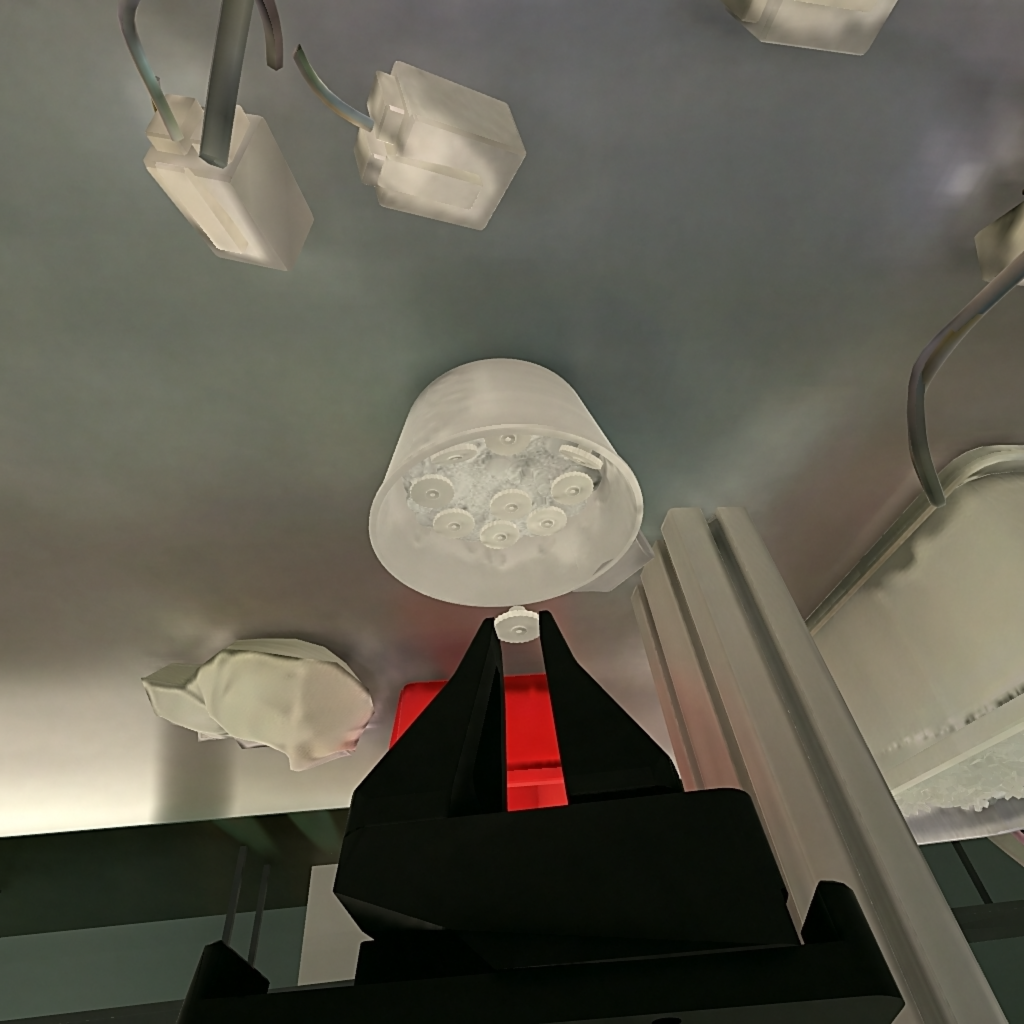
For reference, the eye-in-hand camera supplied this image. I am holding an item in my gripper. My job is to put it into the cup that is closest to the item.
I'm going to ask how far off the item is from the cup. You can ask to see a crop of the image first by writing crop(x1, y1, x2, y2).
crop(160, 300, 700, 840)
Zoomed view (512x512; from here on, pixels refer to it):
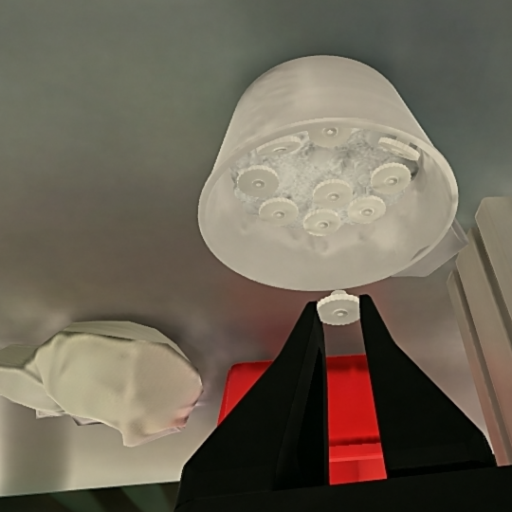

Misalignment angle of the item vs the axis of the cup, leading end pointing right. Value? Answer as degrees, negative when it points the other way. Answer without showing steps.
+2

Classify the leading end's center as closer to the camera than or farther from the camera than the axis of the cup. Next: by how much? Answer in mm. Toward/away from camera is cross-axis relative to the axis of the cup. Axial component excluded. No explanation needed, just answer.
farther, 3.6 mm

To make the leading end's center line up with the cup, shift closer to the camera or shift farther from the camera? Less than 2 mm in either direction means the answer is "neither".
closer
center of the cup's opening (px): (330, 221)
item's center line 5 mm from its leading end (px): (339, 307)
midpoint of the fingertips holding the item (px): (340, 310)
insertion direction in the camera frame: [-0.10, -0.74, 0.66]
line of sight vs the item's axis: 57°
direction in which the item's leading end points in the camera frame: [-0.06, -0.73, 0.68]
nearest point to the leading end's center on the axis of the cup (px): (338, 288)
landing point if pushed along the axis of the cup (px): (330, 227)
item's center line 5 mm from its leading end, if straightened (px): (340, 307)
